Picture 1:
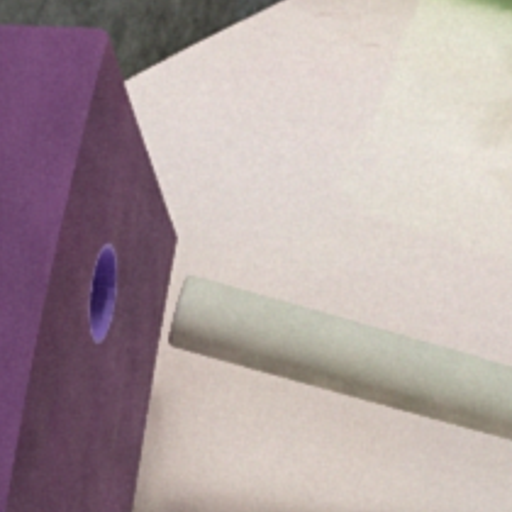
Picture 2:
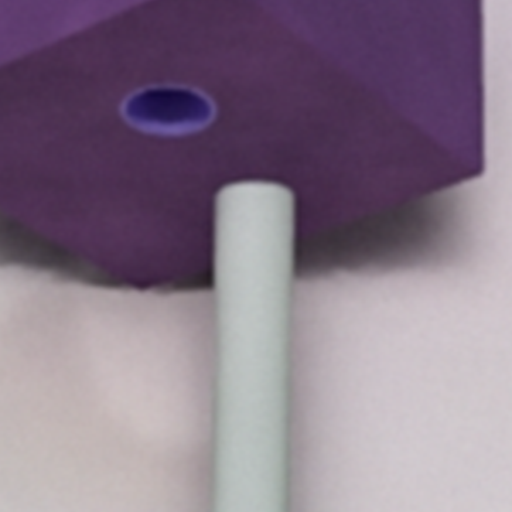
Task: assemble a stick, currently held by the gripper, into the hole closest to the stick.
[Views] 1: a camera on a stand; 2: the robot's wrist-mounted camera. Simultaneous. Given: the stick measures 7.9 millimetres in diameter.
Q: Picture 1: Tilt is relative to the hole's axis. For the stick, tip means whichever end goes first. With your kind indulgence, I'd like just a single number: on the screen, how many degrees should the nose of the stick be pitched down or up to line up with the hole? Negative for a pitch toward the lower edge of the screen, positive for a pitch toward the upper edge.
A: -9°

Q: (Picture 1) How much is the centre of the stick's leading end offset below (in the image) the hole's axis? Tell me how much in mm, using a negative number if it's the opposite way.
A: 0.8

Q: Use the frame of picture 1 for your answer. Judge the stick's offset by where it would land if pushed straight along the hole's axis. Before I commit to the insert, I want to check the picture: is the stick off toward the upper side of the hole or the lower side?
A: It's off toward the lower side in the picture.

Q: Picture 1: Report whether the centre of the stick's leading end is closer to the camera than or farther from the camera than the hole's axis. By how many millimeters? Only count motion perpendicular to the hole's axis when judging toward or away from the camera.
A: 11.5 mm farther

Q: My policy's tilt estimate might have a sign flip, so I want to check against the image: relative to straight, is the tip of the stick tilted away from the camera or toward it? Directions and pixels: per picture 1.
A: The tip is tilted toward the camera.

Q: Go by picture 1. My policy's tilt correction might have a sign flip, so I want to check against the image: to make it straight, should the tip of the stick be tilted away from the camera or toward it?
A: The tip should be tilted away from the camera.
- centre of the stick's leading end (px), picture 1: (176, 309)
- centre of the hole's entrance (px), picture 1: (103, 293)
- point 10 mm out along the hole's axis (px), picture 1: (206, 304)
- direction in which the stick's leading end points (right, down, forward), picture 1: [-0.96, -0.27, -0.11]
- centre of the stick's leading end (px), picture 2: (255, 192)
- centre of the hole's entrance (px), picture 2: (168, 110)
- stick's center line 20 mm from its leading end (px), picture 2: (252, 383)
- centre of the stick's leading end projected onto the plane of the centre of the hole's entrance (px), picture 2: (256, 148)
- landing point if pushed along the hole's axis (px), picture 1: (130, 304)
